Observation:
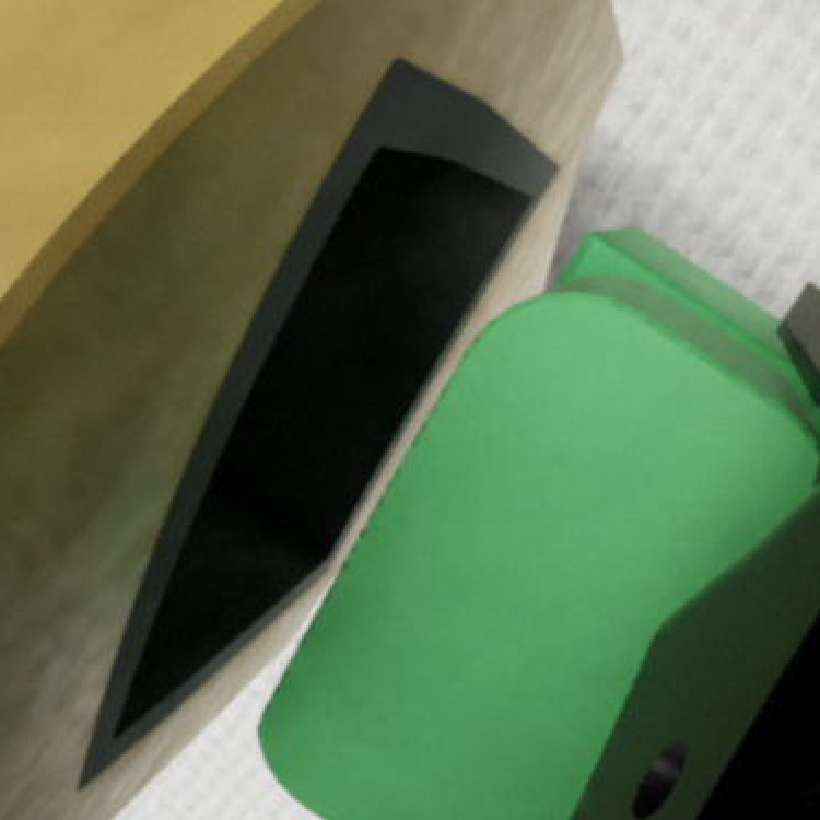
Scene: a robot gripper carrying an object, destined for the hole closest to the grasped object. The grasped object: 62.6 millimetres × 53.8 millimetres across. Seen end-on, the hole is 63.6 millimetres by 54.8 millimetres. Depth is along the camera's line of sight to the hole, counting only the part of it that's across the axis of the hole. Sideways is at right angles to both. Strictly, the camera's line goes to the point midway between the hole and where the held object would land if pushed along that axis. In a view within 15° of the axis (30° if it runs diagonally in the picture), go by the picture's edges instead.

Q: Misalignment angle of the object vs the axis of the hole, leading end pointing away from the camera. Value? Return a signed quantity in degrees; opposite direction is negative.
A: 1
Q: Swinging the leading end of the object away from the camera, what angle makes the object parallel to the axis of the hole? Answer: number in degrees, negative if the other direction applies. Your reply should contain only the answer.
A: -1
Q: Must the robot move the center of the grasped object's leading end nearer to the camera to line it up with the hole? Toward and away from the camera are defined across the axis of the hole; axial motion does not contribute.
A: Yes
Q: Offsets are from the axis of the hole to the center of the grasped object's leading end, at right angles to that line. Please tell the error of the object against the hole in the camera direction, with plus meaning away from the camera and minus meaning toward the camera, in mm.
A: +3.4 mm
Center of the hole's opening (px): [339, 434]
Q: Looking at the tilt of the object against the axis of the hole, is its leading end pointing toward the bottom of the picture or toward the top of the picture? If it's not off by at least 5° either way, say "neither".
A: neither
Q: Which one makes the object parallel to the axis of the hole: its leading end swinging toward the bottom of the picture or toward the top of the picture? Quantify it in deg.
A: Down, 2°
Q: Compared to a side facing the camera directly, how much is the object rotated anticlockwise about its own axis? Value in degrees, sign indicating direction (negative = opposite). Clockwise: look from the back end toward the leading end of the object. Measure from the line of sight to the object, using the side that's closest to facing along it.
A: 27
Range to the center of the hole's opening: 8.4 cm
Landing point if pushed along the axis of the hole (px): [366, 408]
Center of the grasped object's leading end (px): [450, 464]
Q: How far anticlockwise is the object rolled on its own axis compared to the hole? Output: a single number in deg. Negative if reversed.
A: 5
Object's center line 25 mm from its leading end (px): [639, 587]
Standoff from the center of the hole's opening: 11.5 mm
